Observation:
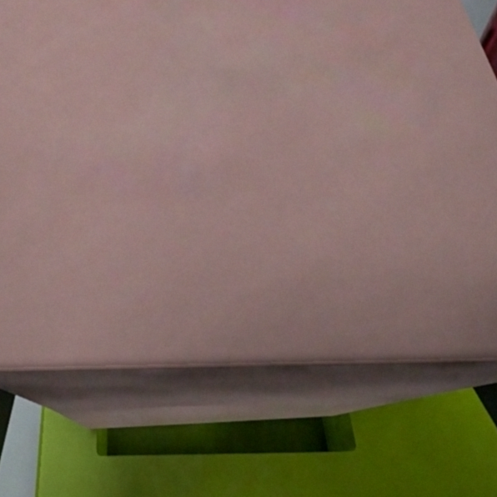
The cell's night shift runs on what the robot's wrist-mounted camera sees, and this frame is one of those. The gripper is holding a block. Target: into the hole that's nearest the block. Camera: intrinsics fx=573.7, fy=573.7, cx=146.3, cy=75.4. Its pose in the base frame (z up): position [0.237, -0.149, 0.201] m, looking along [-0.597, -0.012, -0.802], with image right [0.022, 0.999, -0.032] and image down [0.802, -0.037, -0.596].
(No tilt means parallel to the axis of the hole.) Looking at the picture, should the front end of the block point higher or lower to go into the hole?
lower
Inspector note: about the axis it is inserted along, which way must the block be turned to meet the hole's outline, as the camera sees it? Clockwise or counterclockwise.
clockwise
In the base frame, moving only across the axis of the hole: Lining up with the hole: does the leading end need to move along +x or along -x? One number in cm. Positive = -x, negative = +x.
-0.51
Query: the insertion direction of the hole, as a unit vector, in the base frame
[0.00, 0.00, -1.00]
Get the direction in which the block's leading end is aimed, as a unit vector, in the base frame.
[-0.05, 0.00, -1.00]
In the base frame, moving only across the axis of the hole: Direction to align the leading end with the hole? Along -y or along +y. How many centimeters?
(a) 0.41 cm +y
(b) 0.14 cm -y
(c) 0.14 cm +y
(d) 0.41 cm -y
a
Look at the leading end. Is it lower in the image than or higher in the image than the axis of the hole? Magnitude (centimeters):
Higher, 0.50 cm
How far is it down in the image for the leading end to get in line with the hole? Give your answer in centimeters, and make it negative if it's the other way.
0.50
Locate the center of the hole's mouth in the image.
(213, 319)
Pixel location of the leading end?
(197, 295)
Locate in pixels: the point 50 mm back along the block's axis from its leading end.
(209, 233)
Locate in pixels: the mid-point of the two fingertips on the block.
(197, 177)
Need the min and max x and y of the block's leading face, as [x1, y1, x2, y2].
[83, 185, 336, 430]
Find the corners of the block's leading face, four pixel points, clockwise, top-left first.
(85, 196), (289, 185), (336, 415), (83, 430)
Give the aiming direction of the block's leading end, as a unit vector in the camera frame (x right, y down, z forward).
[0.03, 0.55, 0.83]
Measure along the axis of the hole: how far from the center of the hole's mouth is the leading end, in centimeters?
Unclear when looking along the axis: probably 0.00 to 1.30 cm. A look from the side would help.
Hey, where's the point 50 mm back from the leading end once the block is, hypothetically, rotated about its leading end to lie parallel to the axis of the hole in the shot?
(207, 220)
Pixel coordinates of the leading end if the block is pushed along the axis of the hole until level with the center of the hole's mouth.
(196, 300)
